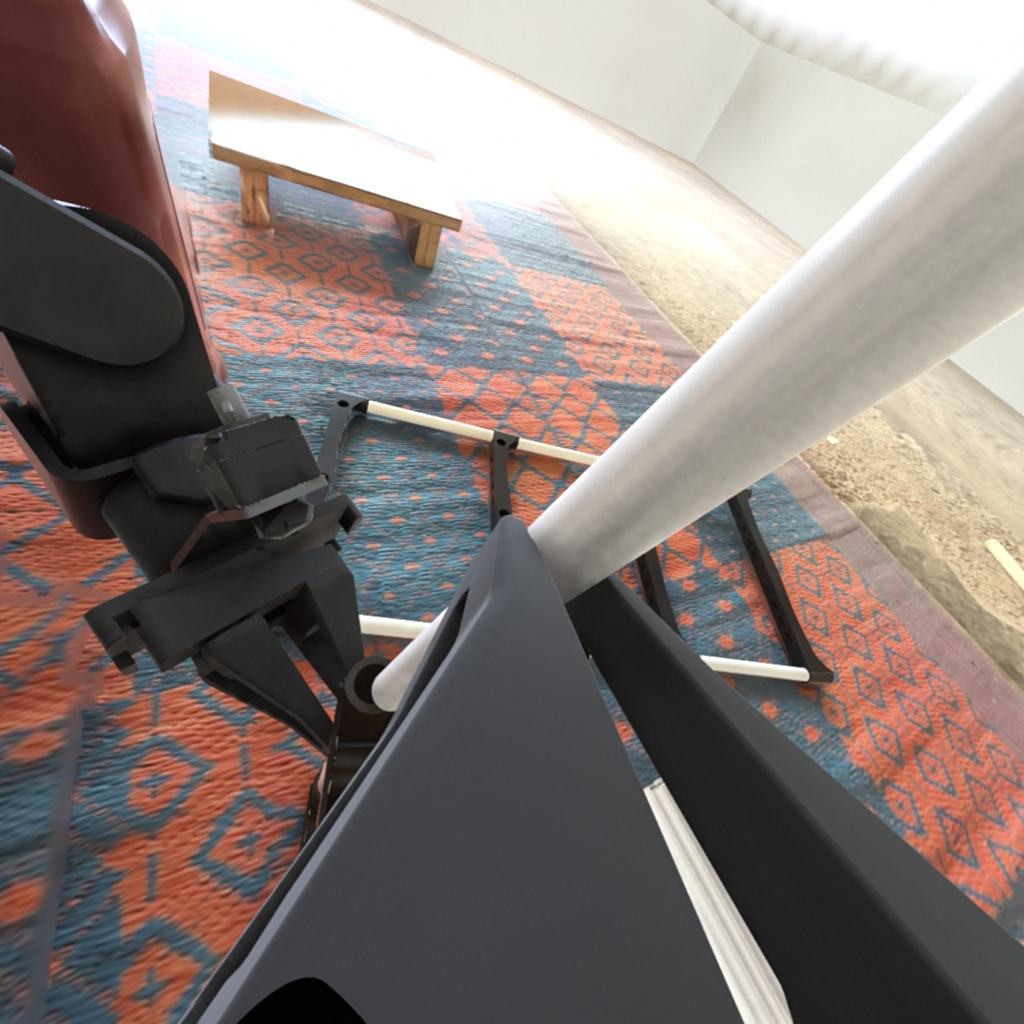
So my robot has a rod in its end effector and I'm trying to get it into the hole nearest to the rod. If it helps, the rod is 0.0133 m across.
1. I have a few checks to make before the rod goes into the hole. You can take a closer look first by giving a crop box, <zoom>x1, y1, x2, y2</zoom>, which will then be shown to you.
<zoom>340, 640, 470, 770</zoom>
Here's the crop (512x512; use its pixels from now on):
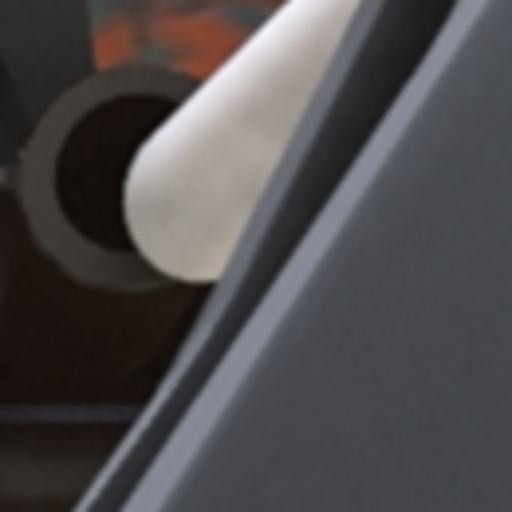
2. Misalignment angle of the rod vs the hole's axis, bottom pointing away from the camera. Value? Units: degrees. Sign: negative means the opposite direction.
+5
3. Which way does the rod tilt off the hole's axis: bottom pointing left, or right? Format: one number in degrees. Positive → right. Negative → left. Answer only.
-7
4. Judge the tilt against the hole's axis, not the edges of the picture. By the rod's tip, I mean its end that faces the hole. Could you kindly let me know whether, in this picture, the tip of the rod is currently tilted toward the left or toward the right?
The tip is tilted toward the left.
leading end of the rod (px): x=206, y=195
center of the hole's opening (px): x=136, y=171
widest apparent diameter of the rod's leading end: 167 px
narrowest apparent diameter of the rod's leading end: 155 px
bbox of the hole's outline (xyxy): [54, 93, 215, 253]
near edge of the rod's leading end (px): x=168, y=273
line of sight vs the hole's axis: 20°
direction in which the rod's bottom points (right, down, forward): [-0.45, 0.49, 0.75]
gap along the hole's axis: 2.9 mm
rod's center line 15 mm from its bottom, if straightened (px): x=240, y=132
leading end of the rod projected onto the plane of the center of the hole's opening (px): x=199, y=207
